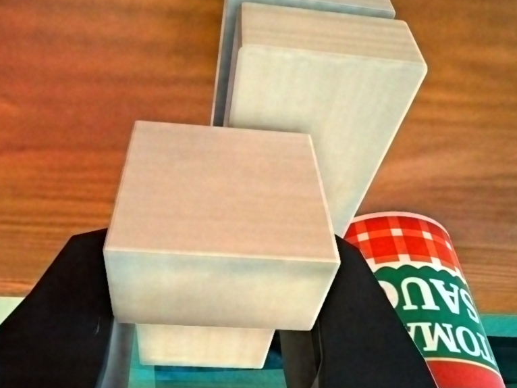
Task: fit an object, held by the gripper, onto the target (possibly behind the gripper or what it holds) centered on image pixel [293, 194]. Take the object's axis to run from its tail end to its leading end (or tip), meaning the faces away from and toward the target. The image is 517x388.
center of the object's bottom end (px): (211,243)
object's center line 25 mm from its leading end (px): (209,352)
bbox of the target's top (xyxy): [207, 44, 435, 278]
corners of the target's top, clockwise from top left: (237,44), (435,65), (325,278), (207,271)
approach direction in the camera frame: [-0.01, -0.78, 0.63]
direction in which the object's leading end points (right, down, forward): [-0.02, -0.72, 0.70]
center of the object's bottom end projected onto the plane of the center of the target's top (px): (212,225)
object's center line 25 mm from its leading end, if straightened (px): (208,357)
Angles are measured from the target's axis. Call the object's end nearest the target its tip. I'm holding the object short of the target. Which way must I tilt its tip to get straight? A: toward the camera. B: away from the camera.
A
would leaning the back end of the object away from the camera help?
yes
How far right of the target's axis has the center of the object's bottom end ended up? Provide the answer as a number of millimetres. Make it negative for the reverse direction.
-17.4
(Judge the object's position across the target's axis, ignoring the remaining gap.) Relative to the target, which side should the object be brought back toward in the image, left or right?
Right
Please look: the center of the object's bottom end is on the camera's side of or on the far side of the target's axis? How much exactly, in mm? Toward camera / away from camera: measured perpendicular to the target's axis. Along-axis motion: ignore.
far side, 9.3 mm
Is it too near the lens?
No
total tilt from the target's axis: 5°
